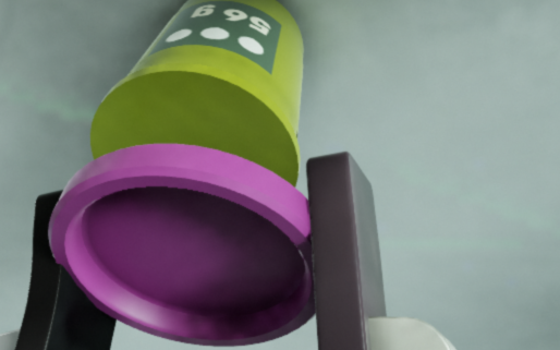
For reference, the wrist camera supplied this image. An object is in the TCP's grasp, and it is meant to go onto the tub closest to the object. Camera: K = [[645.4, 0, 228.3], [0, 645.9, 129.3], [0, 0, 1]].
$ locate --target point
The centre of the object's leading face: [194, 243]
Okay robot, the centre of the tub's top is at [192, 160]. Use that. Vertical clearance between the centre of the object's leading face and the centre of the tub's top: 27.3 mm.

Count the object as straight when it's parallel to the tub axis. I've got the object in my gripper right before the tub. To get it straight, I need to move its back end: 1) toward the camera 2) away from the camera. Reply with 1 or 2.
1
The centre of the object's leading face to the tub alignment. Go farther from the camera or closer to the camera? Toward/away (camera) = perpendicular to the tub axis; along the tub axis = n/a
farther
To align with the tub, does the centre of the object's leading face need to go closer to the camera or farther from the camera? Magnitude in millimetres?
farther, 6.0 mm
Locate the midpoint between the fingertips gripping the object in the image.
[203, 180]
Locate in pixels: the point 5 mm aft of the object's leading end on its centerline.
[188, 266]
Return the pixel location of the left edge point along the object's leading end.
[59, 205]
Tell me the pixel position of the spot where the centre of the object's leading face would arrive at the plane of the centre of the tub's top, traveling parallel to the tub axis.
[221, 148]
